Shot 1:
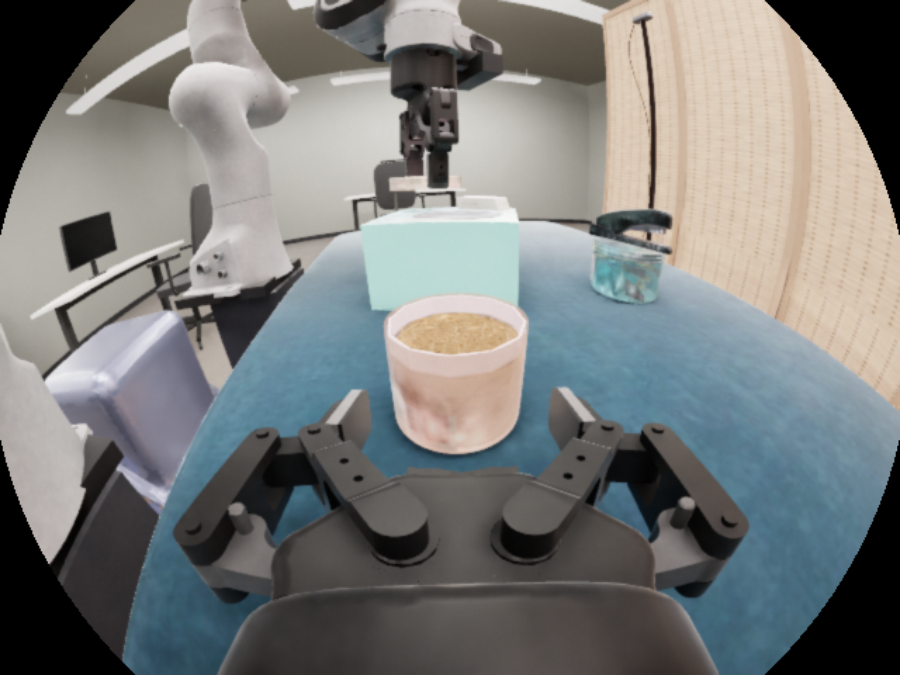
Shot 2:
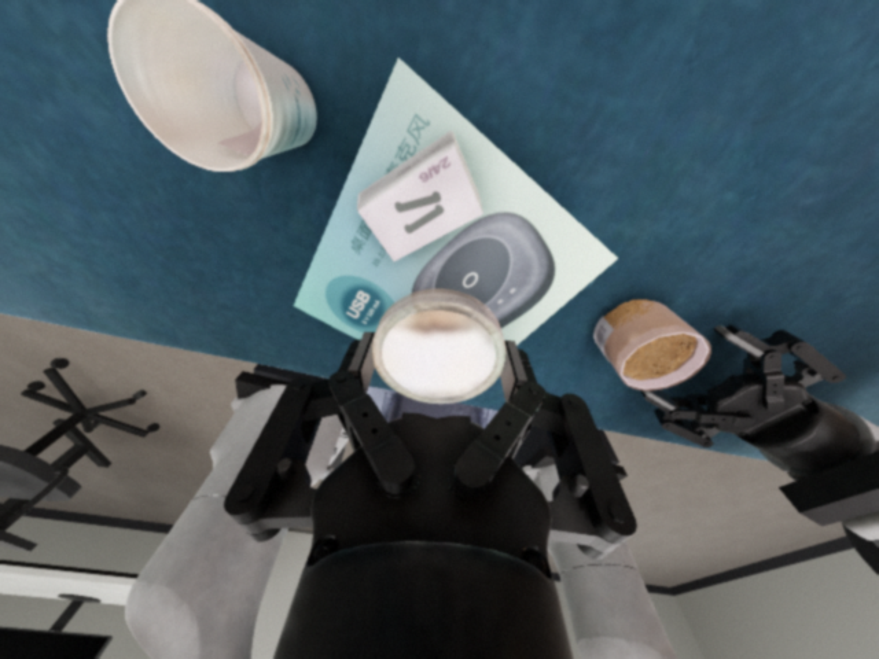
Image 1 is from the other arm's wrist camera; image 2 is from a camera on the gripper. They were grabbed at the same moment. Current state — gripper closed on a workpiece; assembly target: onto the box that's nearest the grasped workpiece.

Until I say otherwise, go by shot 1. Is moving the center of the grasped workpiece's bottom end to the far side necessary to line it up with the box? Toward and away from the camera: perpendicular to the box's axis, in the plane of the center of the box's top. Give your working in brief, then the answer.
Shot 1: leading end at (425, 189), box at (449, 212)
Shot 2: leading end at (439, 345), box at (441, 284)
Let g be the gap along the axis, d the offset away from shot 1's camera, and s the offset to the right in shot 1
s ≈ -27.2 mm
In shot 1 it looks 29.1 mm out along the axis: 1.0 g + 0.1 d = 29.1
In shot 2 it looks 1.3 mm across the axis (right is positive): -0.95 d + 0.33 s = 1.3
Solving: g = 30.2 mm, d = -10.8 mm
=> yes
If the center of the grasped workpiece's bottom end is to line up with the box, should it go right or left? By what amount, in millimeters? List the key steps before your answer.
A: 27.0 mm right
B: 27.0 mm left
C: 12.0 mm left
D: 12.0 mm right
Leading end at (425, 189), box at (449, 212)
Gap along the axis ≈ 30.4 mm
Pushed straight on, it lands at (426, 214)
Its miss has a component of 22.7 px left
Scale that way ≈ 0.84 px/mm
Offset = 22.7 / 0.84 = 27.0 mm
=> A
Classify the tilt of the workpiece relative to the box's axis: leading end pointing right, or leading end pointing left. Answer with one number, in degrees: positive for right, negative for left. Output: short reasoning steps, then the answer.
Leading end at (425, 189)
10 mm back along its center line: (425, 180)
If it were straight, that would be at (425, 180)
The difference has a component of 0.2 px right
At about 0.86 px/mm, that's 0.2 / 0.86 = 0.2 mm
Its tail end leans asin(0.2 / 10) = 1° that way, so its leading end points left
=> -1
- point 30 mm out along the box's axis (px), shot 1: (448, 188)
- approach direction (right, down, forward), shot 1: [0.03, 0.88, 0.47]
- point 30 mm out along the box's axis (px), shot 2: (440, 307)
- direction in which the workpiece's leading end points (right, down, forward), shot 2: [0.03, -0.57, 0.82]
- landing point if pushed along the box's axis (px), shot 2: (440, 319)
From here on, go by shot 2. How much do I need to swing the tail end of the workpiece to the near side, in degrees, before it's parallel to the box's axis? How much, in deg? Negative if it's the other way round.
-1
